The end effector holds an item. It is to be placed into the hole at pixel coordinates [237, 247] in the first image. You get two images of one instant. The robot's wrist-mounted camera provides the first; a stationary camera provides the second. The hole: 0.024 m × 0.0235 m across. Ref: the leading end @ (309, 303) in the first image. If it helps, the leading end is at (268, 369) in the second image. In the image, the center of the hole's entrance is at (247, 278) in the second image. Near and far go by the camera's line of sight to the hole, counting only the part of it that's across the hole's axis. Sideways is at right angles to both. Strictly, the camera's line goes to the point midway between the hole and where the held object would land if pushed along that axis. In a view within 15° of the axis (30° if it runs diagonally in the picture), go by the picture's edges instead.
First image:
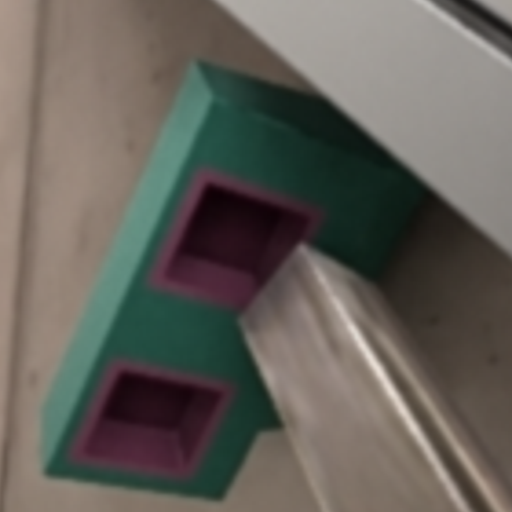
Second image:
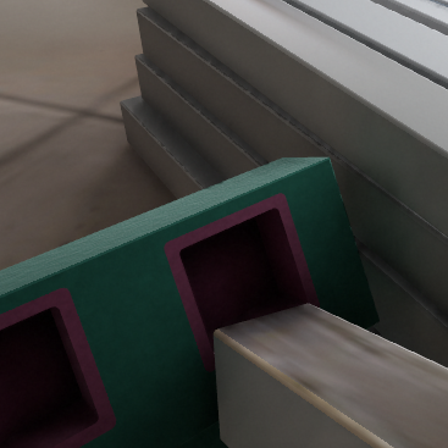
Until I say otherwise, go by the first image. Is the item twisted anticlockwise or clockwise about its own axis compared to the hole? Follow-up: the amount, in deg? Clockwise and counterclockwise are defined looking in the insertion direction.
13 degrees clockwise

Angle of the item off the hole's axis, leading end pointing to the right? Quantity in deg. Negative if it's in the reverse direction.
-2

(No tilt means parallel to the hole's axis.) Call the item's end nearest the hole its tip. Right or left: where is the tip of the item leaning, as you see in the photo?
left

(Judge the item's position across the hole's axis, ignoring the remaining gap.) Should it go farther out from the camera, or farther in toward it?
Farther in toward the camera, 15.3 mm.

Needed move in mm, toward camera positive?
15.3 mm

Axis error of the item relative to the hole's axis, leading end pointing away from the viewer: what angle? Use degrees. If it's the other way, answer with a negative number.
-3

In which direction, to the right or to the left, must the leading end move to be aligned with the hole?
Left

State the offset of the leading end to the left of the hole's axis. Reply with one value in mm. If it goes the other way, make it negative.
-8.8

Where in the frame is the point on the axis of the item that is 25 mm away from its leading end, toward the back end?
(347, 370)

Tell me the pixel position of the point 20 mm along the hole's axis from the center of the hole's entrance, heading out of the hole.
(257, 294)

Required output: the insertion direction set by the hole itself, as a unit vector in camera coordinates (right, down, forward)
[-0.38, -0.48, 0.79]

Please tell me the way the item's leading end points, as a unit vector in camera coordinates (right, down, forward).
[-0.42, -0.50, 0.76]

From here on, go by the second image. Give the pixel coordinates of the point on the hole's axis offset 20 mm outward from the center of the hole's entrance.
(289, 293)

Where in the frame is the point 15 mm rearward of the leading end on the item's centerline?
(302, 393)

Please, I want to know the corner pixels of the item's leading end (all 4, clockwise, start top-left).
(212, 330), (311, 302), (317, 404), (220, 442)

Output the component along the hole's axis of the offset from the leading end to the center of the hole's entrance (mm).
7.7

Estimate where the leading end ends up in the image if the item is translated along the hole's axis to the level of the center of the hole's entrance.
(252, 360)

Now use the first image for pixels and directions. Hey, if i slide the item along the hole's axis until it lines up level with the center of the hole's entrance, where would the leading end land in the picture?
(300, 286)
